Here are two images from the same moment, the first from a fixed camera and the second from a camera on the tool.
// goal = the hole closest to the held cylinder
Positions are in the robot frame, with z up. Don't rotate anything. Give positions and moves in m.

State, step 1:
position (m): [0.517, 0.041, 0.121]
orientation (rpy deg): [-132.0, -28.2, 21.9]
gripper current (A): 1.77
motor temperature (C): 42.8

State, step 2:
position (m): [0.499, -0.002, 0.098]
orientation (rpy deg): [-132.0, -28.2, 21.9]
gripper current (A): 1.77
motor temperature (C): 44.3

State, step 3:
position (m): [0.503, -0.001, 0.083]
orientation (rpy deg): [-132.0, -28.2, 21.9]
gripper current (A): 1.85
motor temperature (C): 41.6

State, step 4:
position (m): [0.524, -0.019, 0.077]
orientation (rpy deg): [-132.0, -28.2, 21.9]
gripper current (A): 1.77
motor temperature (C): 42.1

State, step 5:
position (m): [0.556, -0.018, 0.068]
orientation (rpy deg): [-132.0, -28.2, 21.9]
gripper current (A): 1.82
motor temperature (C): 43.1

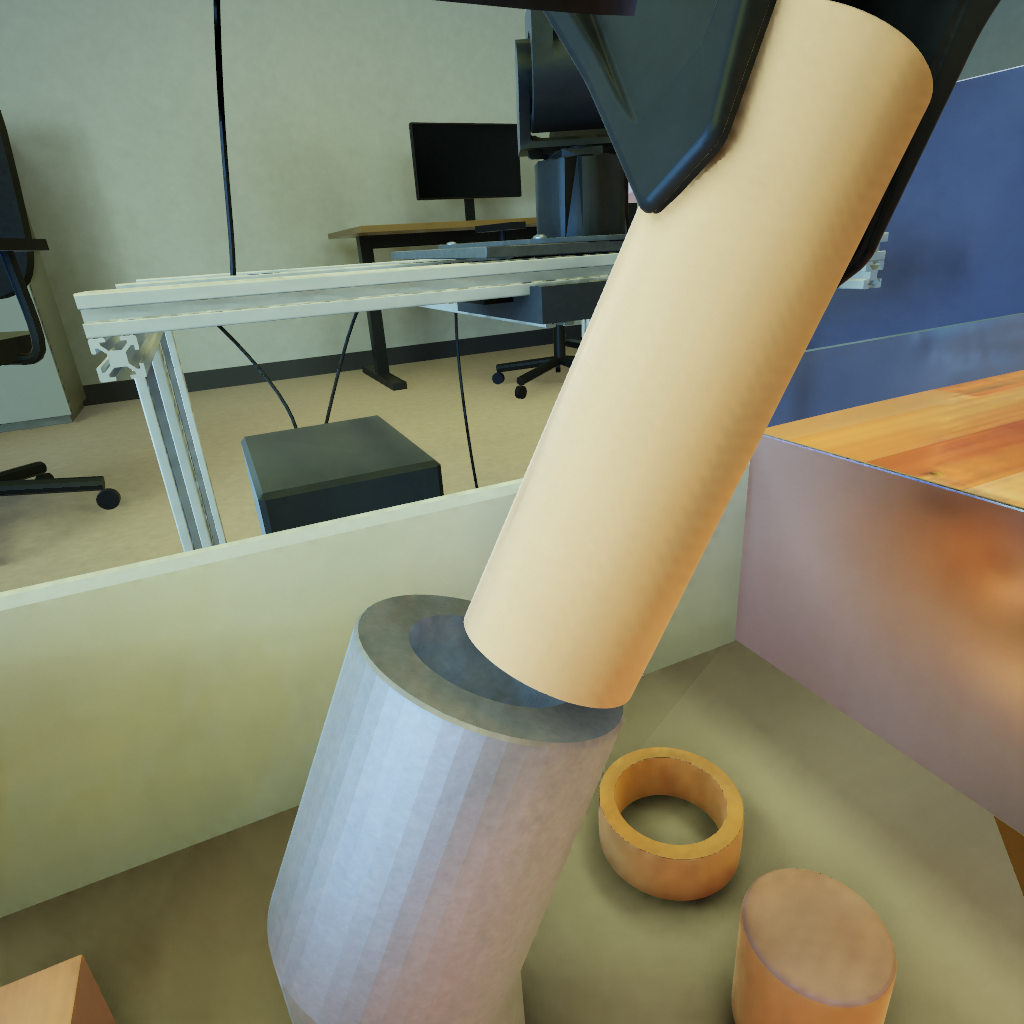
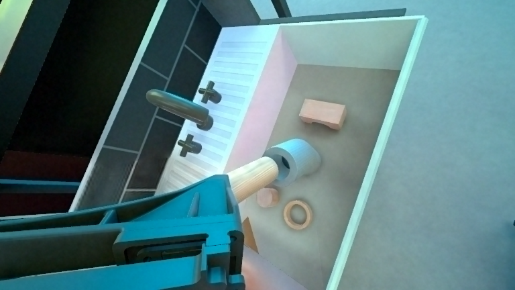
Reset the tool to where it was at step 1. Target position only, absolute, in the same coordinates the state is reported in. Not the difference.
[0.517, 0.041, 0.121]

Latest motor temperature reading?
43.1 C
